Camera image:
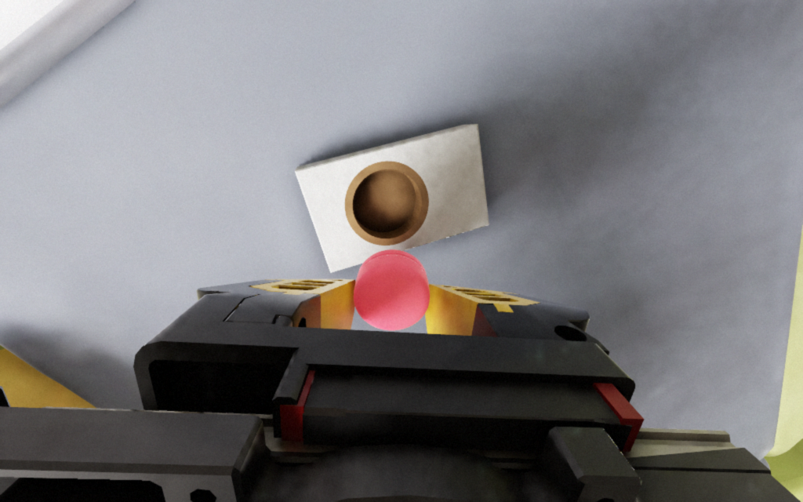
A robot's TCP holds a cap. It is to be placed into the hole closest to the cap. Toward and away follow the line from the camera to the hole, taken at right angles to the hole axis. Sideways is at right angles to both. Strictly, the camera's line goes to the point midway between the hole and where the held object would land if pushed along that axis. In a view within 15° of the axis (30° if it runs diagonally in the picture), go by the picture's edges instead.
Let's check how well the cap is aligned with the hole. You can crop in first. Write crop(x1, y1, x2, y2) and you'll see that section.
crop(260, 140, 510, 390)
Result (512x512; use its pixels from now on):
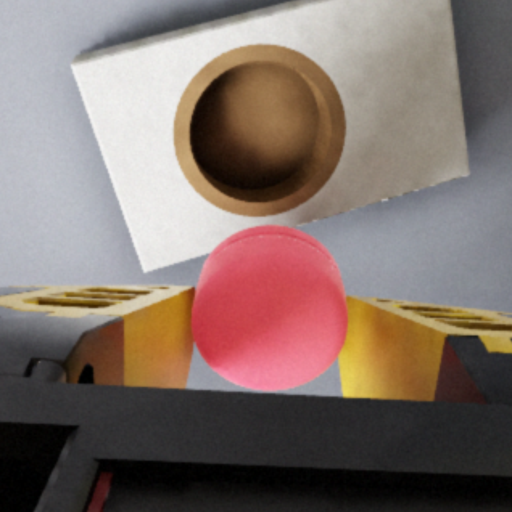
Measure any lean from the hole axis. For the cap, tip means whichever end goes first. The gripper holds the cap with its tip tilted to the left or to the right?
The tip is tilted to the right.
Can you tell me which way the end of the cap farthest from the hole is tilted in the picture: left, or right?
Left
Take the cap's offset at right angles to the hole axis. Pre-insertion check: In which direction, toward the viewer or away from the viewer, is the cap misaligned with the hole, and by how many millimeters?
Away from the viewer, 26.3 mm
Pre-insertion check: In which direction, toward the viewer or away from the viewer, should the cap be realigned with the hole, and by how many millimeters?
Toward the viewer, 26.3 mm
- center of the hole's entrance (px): (262, 134)
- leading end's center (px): (270, 289)
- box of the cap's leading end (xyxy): [199, 224, 342, 349]
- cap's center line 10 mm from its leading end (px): (270, 313)
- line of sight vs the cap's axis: 29.2 degrees
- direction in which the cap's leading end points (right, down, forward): [-0.02, -0.40, 0.92]
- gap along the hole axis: 16.0 mm
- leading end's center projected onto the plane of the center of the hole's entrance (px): (257, 260)
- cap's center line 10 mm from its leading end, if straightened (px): (280, 310)
